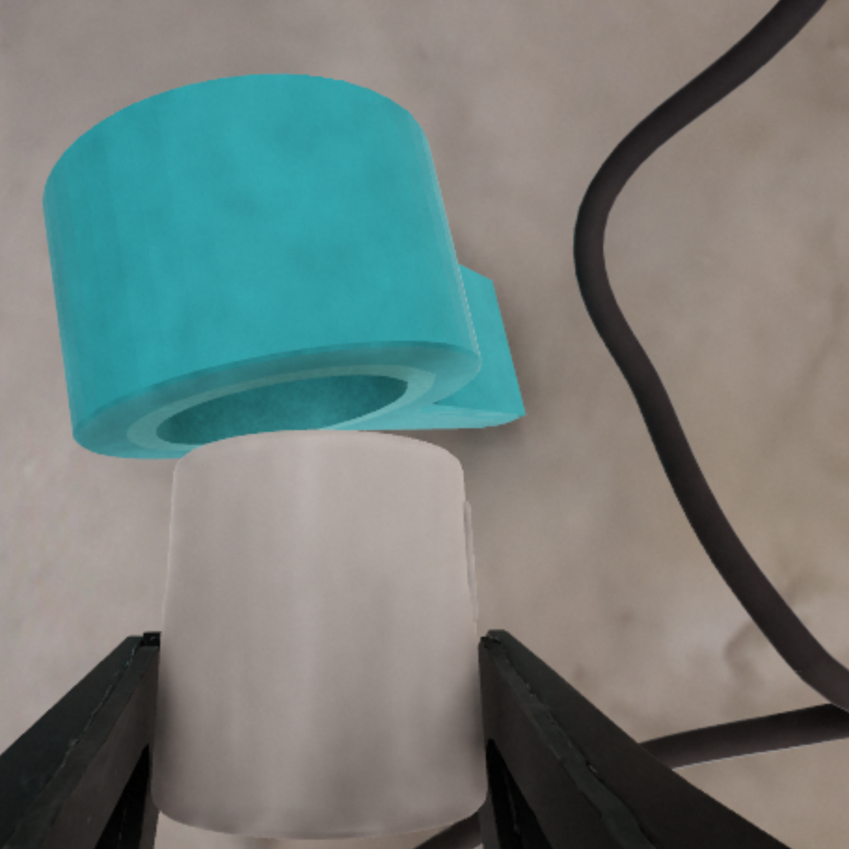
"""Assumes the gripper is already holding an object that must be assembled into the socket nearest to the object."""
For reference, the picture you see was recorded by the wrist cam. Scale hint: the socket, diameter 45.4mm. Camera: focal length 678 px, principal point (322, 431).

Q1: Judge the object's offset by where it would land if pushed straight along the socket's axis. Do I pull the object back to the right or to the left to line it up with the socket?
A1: left

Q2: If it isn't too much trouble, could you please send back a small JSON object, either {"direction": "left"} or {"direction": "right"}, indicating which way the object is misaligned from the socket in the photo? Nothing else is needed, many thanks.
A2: {"direction": "right"}

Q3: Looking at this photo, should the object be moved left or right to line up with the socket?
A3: It should be moved left.

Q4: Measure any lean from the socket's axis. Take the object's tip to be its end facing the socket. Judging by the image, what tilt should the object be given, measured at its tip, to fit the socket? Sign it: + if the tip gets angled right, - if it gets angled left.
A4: -10.6°

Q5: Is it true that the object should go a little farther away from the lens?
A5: Yes

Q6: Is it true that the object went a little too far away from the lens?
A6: No

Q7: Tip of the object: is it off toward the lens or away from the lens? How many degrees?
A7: Away from the lens, 7.8°

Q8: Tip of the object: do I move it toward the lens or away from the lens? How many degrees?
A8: Toward the lens, 7.8°
